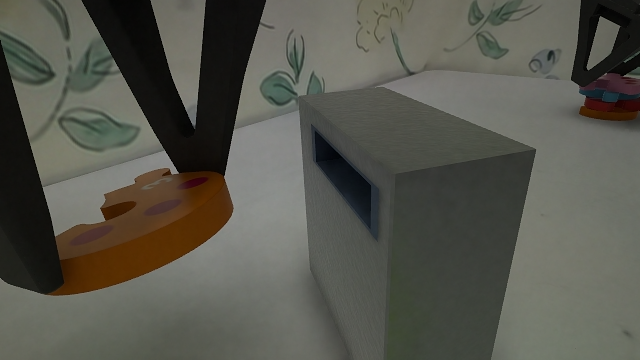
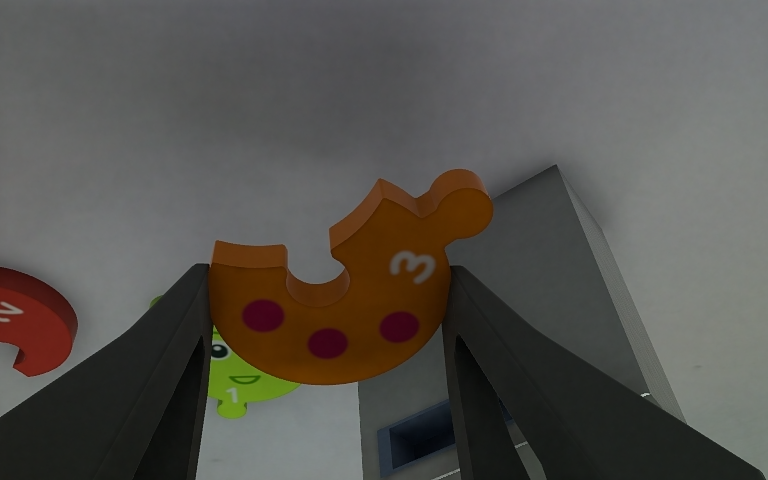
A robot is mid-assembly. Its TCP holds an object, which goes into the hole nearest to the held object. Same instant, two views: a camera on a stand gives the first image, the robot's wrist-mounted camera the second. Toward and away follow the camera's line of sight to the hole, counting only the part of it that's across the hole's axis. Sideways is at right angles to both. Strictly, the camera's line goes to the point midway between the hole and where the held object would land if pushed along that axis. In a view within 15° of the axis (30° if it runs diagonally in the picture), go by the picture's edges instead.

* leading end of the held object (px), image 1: (229, 195)
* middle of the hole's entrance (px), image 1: (337, 171)
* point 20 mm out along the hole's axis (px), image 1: (268, 183)
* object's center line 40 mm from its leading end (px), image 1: (72, 237)
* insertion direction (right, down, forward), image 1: [0.95, -0.16, 0.25]
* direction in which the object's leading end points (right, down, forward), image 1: [0.96, -0.26, 0.12]
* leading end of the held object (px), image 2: (391, 356)
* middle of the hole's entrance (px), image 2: (465, 416)
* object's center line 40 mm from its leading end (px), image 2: (286, 232)
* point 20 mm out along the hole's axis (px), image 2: (421, 380)
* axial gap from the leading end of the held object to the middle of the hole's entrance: 30.7 mm
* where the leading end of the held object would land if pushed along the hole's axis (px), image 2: (462, 412)
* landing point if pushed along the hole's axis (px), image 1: (338, 176)
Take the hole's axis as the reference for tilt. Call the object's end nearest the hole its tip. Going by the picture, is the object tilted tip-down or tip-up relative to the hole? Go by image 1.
tip-up
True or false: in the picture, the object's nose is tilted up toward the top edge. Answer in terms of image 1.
True
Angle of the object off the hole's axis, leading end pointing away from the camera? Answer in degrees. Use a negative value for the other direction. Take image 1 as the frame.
-8
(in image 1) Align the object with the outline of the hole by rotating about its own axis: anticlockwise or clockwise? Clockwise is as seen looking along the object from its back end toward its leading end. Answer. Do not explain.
clockwise
